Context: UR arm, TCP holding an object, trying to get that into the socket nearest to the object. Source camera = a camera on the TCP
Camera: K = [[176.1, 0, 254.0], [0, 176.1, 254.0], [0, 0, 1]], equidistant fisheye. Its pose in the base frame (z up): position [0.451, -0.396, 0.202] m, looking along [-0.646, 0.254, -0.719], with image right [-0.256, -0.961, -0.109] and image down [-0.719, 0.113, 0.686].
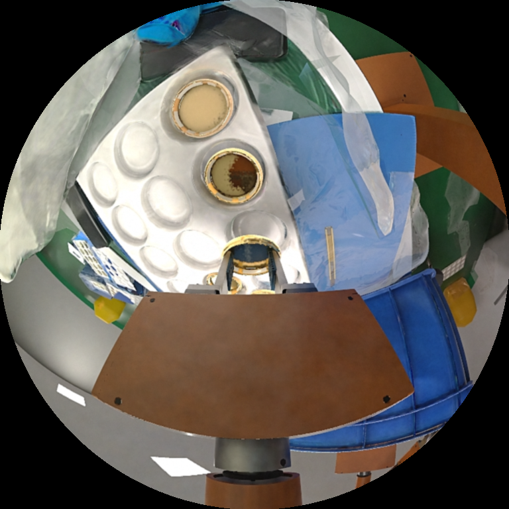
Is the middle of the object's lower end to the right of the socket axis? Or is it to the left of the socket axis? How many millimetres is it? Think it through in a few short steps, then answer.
Leading end at (251, 253), socket at (257, 239)
Gap along the axis ≈ 32.9 mm
Pushed straight in, it lands at (254, 236)
Its miss has a component of 3.7 px left
Scale that way ≈ 0.78 px/mm
Offset = 3.7 / 0.78 = 4.7 mm
Final answer: 4.7 mm left

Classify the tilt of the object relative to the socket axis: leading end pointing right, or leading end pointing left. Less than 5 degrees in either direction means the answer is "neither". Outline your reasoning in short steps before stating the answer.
Leading end at (251, 253)
10 mm back along its center line: (251, 260)
If it were straight, that would be at (250, 259)
The difference has a component of 1.3 px right
At about 0.91 px/mm, that's 1.3 / 0.91 = 1.4 mm
Its back end leans asin(1.4 / 10) = 8° that way, so its leading end points left
Final answer: left

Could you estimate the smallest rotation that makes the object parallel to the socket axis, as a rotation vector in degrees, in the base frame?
[-5, 11, 0]

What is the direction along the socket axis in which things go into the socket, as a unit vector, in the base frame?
[0.00, 0.00, -1.00]

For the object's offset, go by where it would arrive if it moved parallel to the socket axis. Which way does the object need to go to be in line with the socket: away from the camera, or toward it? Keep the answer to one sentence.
It needs to go away from the camera.

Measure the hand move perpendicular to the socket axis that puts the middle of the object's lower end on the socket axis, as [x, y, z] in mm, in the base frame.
[-6.2, -2.7, 0.0]

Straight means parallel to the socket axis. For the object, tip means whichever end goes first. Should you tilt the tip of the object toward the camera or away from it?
away

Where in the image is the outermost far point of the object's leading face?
(248, 268)

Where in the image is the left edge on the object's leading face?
(222, 252)

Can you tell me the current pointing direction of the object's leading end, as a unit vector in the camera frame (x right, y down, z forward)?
[-0.02, -0.80, 0.60]

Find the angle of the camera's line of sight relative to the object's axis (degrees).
53

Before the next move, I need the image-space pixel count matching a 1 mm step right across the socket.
0.8
